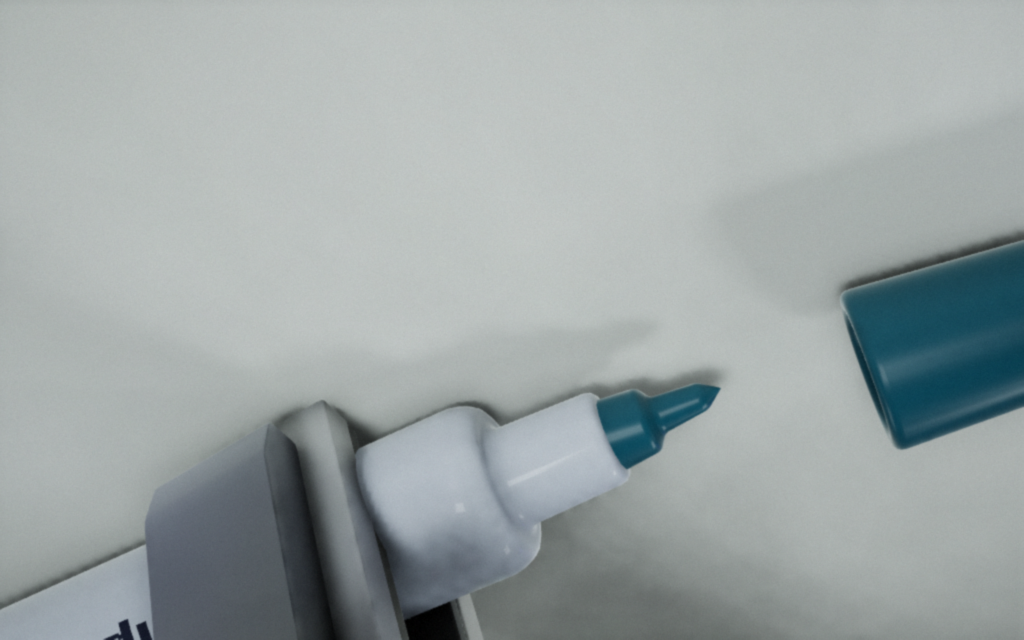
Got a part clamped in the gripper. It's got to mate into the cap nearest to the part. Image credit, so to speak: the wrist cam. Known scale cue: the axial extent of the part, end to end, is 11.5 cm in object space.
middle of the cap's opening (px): (865, 372)
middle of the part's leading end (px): (721, 388)
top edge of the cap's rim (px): (844, 314)
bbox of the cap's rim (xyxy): [844, 315, 886, 429]
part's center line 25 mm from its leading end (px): (500, 482)
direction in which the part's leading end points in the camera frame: [0.89, -0.41, -0.21]
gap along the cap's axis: 1.36 cm
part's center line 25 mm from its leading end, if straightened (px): (493, 462)
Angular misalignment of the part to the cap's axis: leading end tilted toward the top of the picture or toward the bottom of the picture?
up
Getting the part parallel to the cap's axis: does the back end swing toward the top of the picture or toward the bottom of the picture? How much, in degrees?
5.2° up
